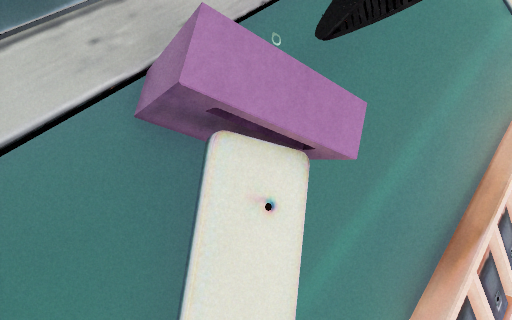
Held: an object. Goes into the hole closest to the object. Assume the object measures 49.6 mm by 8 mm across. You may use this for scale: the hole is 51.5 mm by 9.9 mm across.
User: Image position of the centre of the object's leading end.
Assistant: [263, 142]
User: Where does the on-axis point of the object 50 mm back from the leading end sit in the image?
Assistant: [248, 259]
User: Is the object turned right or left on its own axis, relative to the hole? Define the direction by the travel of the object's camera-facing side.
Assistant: Left
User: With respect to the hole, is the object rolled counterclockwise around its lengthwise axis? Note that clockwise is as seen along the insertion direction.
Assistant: Yes
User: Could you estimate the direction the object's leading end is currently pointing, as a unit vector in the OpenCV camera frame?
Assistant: [0.13, -0.97, 0.18]
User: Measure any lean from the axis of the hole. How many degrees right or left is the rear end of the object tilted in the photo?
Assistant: 6.0° right.
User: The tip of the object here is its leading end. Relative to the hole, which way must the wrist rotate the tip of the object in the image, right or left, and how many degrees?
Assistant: Right, 6.0 degrees
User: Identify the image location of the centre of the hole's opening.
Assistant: [265, 131]
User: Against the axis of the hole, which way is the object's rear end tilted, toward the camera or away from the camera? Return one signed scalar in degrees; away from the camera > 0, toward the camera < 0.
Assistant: -2.3
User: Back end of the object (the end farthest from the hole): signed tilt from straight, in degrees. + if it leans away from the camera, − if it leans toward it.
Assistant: -2.3°
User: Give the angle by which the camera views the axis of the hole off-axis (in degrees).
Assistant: 75.6°
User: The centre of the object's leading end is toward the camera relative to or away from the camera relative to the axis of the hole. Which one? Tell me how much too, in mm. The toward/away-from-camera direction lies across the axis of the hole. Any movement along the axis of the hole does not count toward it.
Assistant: Away, 8 mm
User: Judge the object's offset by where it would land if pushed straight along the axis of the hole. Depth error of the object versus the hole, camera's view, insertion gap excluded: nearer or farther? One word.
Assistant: farther
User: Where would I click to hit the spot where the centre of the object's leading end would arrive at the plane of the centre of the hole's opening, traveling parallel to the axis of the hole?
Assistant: [264, 135]
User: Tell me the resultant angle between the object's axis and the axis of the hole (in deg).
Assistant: 6.4°
